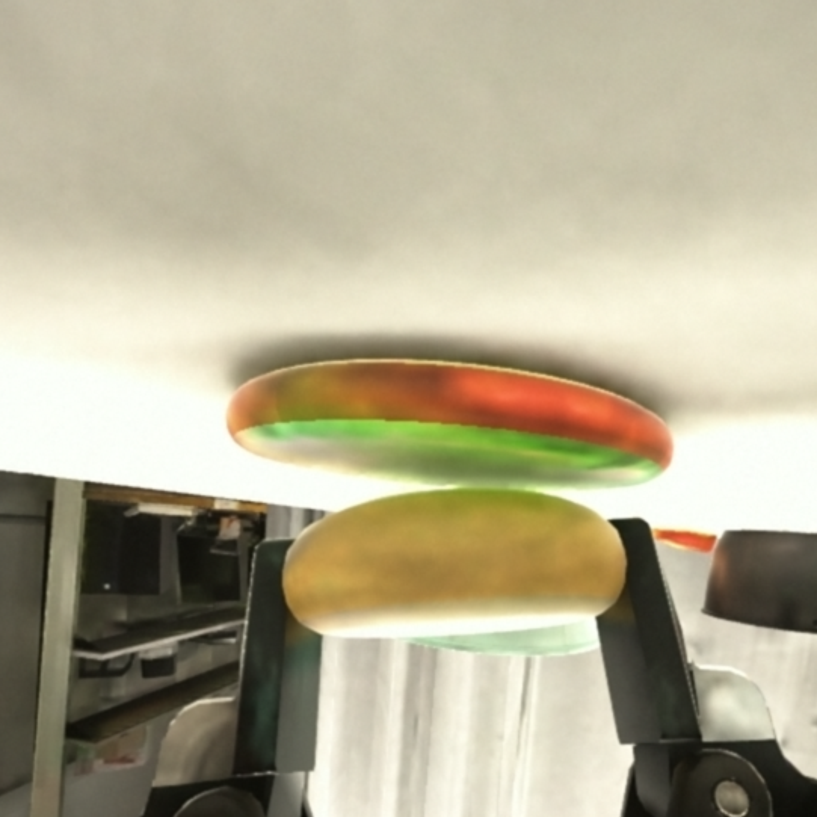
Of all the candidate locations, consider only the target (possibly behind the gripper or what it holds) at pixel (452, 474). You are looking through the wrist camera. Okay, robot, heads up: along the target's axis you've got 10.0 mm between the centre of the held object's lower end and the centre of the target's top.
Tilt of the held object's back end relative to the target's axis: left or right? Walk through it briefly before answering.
Leading end at (454, 529)
10 mm back along its center line: (458, 580)
If it were straight, that would be at (451, 580)
The difference has a component of 6.7 px right
At about 5.2 px/mm, that's 6.7 / 5.2 = 1.3 mm
Its back end leans asin(1.3 / 10) = 7° that way, so its leading end points left
So: Right
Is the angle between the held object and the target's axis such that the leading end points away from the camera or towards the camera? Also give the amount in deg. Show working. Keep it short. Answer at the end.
If it were straight, the held object would be seen about 90° from end-on
It's seen about 76° from end-on
Its back end leans 90 - 76 = 14° towards the camera, so its leading end points away from the camera
So: 14° away
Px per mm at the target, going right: 5.5
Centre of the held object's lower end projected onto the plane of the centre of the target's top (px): (458, 478)
